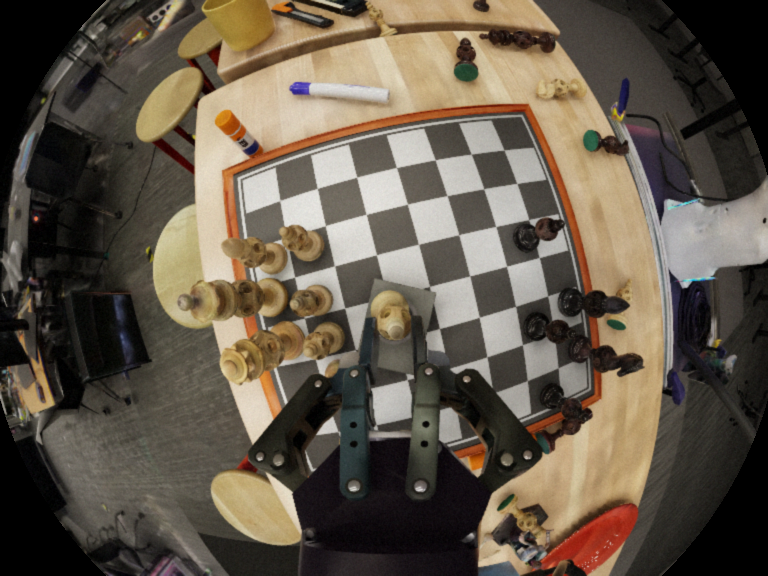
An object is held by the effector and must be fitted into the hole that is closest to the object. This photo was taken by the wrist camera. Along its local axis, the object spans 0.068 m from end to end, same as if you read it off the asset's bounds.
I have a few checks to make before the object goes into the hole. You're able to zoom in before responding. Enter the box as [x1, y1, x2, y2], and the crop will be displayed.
[340, 240, 460, 360]
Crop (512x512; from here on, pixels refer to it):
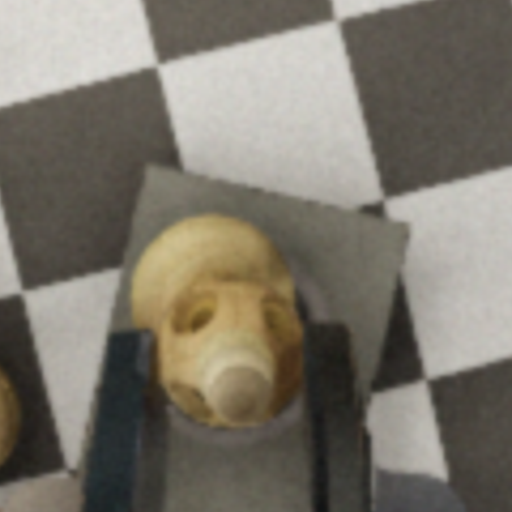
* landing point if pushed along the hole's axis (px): [210, 292]
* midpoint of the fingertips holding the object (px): [231, 371]
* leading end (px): [210, 294]
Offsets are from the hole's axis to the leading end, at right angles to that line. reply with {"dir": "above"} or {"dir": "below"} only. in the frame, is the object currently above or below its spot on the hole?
{"dir": "above"}
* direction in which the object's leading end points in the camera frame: [-0.05, -0.12, 0.99]
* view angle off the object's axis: 12°
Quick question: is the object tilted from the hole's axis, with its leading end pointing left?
yes
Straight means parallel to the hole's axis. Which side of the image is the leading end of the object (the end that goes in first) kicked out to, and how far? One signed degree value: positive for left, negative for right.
4°
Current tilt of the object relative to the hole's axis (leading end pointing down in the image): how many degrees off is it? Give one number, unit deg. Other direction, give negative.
-8
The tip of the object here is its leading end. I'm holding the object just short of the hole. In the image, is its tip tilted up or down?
Up
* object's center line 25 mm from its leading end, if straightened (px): [210, 304]
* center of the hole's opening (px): [231, 344]
